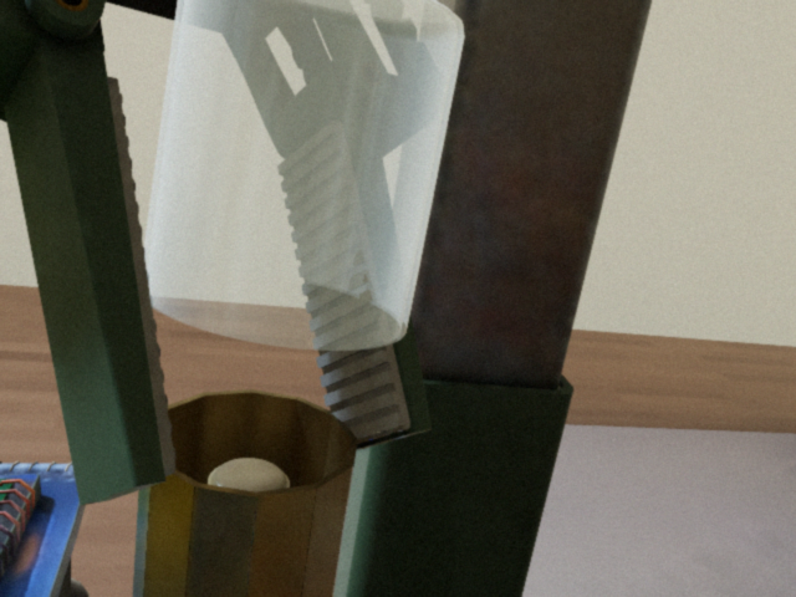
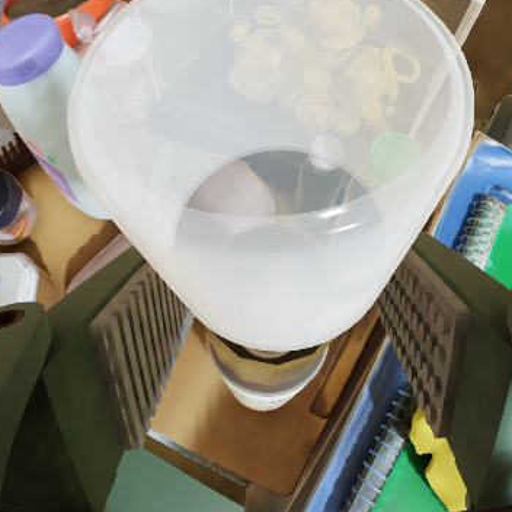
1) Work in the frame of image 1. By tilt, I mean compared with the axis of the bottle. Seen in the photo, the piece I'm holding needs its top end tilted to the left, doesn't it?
Yes

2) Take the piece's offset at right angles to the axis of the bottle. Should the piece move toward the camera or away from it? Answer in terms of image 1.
away

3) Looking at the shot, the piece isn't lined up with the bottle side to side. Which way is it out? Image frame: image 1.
Right

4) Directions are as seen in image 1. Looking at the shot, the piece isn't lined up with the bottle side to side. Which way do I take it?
Left

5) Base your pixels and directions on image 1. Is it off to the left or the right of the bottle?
right

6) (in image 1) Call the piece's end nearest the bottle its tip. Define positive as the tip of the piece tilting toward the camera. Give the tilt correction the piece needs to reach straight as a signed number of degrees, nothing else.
-4

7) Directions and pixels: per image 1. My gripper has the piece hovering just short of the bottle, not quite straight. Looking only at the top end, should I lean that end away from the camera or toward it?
Toward the camera.

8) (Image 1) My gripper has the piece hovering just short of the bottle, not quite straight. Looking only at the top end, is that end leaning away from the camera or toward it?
Away from the camera.
